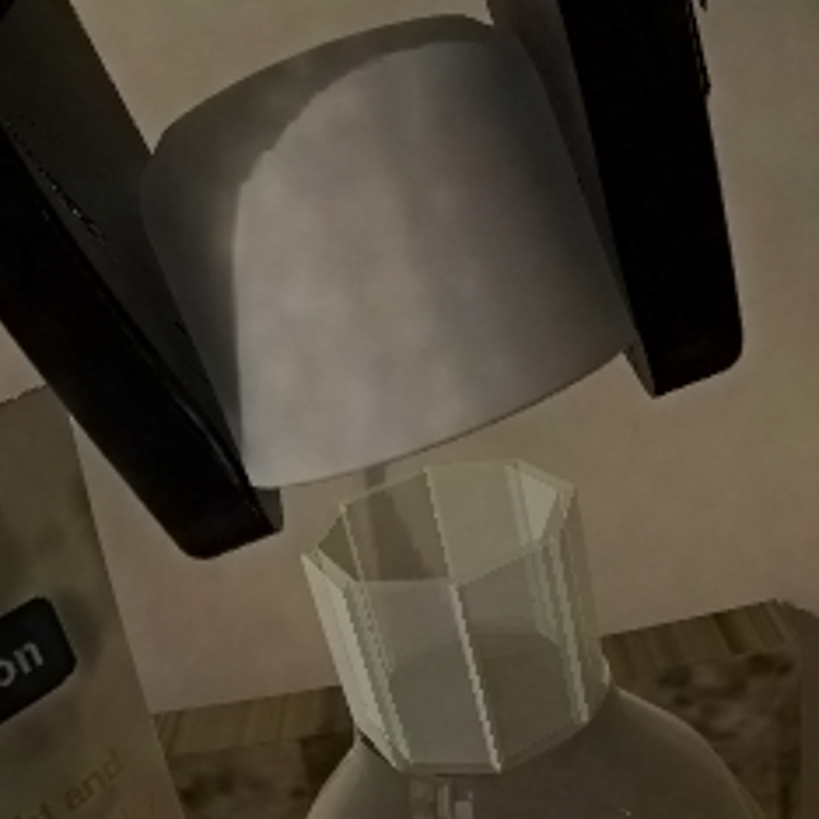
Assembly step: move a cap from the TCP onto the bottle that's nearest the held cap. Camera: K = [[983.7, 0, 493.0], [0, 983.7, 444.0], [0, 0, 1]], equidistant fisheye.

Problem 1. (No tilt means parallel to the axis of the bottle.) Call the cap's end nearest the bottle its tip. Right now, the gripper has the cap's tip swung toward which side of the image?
Right
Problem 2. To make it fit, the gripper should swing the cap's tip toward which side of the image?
Left
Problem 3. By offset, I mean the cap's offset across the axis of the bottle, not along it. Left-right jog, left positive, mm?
2.0 mm
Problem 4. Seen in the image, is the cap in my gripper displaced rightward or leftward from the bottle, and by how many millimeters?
Rightward, 2.0 mm
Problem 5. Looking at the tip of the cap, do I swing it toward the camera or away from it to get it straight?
Away
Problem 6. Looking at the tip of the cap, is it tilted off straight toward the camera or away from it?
Toward
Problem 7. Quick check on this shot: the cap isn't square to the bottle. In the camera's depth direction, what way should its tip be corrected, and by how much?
Away from the camera, 8°
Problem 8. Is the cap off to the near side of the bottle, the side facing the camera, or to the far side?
near
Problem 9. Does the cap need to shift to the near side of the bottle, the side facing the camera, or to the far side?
far
